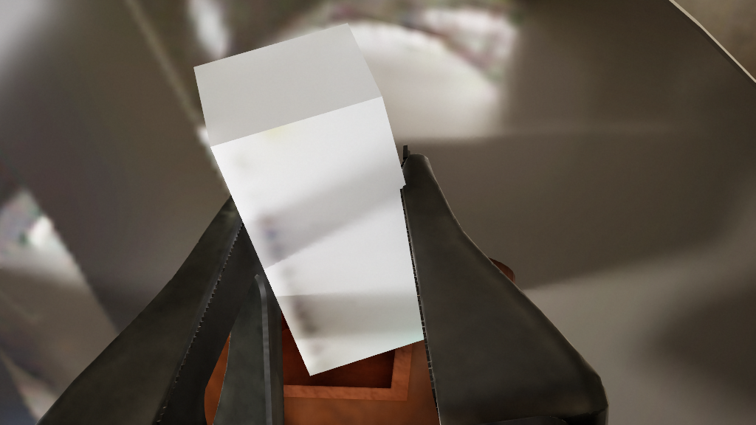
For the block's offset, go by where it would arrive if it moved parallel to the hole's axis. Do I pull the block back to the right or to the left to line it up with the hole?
left
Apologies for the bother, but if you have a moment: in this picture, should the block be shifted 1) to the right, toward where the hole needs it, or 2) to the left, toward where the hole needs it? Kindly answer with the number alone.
2
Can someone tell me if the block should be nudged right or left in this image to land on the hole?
It should be nudged left.
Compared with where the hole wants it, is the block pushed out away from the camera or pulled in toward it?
Pushed out
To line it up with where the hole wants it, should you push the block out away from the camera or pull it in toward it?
Pull in
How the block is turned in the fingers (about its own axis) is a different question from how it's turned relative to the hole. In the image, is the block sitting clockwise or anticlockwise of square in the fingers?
anticlockwise
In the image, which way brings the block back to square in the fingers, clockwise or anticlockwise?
clockwise
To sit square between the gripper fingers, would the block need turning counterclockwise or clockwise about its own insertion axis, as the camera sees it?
Clockwise
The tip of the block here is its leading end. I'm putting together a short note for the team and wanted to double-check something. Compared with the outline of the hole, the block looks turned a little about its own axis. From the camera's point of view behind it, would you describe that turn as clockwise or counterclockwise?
Counterclockwise
